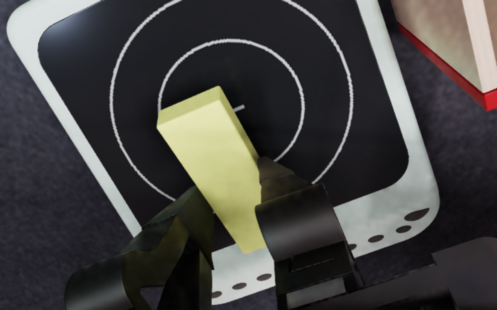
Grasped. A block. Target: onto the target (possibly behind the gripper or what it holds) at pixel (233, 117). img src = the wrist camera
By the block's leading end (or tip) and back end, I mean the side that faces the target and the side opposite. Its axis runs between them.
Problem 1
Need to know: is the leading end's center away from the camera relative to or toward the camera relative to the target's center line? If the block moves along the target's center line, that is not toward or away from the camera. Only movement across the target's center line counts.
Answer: away
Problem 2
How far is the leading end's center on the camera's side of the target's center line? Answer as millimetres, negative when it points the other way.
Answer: -20
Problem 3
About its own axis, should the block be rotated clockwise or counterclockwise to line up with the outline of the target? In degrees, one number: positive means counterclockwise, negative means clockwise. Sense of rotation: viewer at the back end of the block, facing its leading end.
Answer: 0
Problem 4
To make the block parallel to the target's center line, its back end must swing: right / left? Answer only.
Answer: left
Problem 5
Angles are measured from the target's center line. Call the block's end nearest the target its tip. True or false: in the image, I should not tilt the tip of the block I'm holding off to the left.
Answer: True
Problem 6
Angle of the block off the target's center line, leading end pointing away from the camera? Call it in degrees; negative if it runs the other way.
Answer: -13
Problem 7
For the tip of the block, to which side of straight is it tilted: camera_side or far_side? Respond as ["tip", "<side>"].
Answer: ["tip", "camera_side"]
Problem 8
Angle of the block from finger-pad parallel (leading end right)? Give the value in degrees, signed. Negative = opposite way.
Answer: 0
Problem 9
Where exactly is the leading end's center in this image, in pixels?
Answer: (232,169)
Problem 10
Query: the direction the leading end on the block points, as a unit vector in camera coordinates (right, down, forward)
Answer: [-0.06, -0.60, 0.80]
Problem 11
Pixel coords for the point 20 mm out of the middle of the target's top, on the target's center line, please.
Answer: (231,134)
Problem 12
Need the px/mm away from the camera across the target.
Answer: 2.2
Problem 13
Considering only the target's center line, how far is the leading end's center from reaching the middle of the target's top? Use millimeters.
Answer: 11 mm
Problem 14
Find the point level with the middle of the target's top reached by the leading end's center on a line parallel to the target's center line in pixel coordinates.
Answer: (233,159)
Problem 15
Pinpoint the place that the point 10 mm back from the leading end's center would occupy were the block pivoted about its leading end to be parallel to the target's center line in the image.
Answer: (231,180)
